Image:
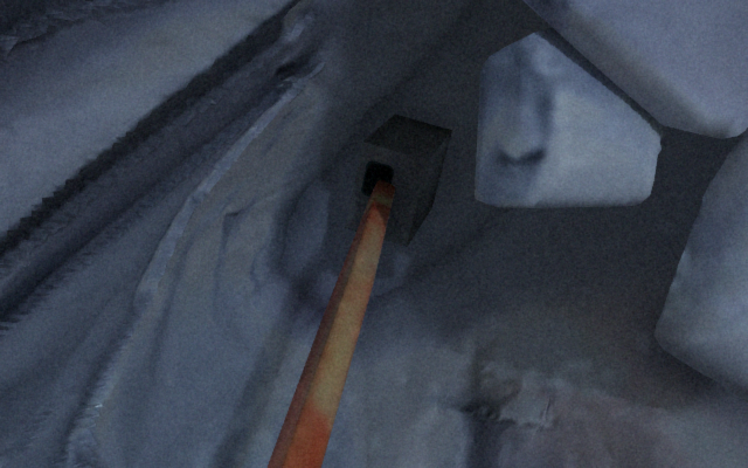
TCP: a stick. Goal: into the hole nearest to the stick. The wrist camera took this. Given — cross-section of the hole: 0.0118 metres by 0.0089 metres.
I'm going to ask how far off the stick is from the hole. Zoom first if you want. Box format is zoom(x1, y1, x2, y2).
zoom(340, 130, 460, 250)
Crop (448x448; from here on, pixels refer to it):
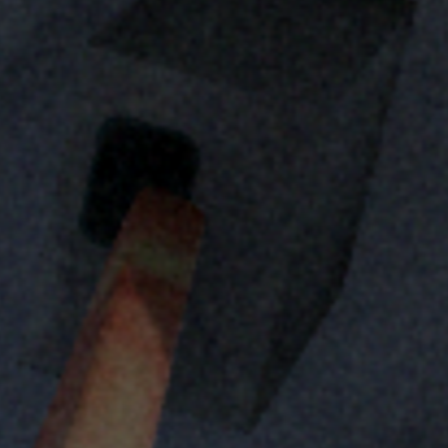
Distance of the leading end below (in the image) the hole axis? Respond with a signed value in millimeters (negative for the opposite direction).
+1.4
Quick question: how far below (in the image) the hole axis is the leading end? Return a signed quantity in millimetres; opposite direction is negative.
+1.4
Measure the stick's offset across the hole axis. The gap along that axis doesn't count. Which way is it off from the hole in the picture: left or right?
Right
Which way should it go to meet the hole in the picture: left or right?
Left
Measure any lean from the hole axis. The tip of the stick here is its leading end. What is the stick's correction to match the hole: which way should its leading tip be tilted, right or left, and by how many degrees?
Right, 8 degrees
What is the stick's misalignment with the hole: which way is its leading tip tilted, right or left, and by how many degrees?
Left, 8 degrees
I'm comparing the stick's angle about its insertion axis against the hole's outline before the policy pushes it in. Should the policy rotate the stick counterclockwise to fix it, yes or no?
Yes.
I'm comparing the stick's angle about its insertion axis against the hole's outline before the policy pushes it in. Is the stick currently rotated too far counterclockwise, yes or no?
No.
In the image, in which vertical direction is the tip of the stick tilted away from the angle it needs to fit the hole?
Up
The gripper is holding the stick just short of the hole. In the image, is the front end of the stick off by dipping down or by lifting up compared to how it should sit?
up
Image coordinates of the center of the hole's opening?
x=139, y=189
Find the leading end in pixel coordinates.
x=166, y=216
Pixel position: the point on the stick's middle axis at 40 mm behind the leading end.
x=109, y=387
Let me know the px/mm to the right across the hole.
10.3
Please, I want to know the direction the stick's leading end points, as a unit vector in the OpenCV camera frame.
[0.13, -0.40, 0.91]
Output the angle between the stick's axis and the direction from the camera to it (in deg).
22 degrees
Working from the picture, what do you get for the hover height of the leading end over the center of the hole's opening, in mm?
3.4 mm
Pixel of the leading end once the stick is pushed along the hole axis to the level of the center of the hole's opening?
x=174, y=206
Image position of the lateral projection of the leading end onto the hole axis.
x=129, y=199
